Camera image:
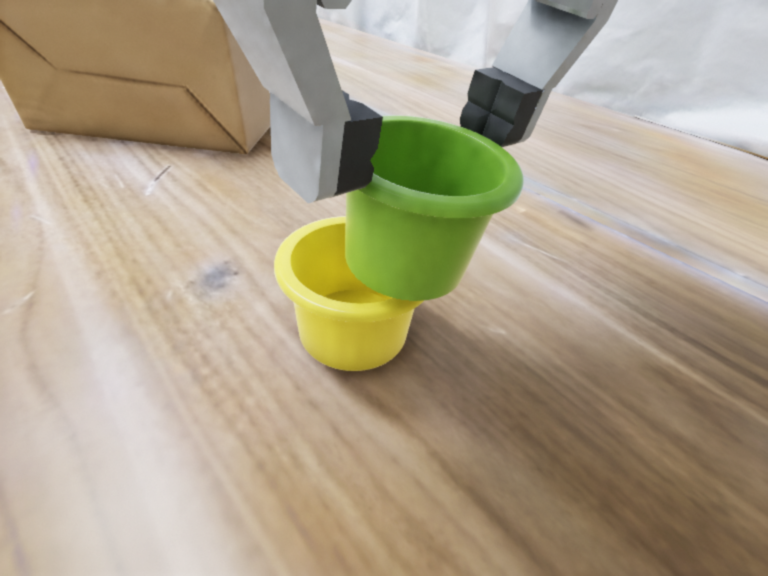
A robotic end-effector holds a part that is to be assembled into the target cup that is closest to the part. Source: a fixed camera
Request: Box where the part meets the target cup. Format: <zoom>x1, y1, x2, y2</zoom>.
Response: <zoom>160, 0, 610, 450</zoom>
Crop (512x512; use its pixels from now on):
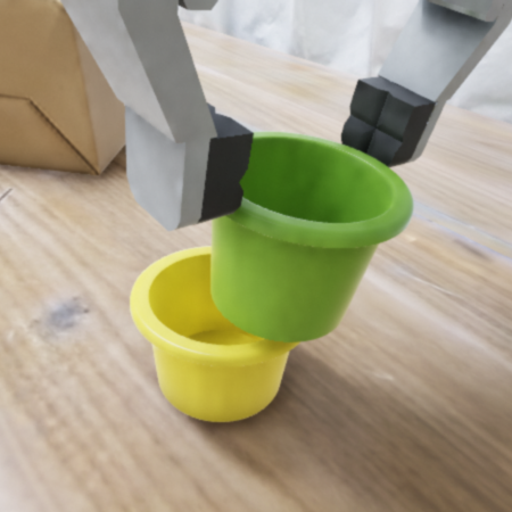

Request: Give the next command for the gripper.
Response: Swing the part's back end 3° to the left and 3° further from the camera, pivoting on its leading end. Shift the part 15.8 mm to the left and 3.4 mm further from the camera. Then guide it straight in.

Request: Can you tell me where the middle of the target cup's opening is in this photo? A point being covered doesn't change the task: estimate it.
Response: (224, 292)

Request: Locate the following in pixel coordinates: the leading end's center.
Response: (278, 294)

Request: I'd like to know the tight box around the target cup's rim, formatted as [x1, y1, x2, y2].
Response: [148, 252, 297, 343]

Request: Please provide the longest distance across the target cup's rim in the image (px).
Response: 150 px

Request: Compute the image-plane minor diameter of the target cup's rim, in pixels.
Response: 91 px

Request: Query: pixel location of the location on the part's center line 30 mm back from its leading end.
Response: (300, 199)

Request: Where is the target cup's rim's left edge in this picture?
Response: (149, 284)

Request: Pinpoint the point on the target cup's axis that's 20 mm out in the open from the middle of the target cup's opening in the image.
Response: (227, 233)

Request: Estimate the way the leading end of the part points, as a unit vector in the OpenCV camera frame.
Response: [-0.14, 0.71, 0.69]

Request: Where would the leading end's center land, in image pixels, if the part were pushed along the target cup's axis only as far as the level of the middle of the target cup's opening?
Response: (276, 305)

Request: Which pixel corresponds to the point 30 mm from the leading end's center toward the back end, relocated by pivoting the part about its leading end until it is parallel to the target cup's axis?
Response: (294, 195)
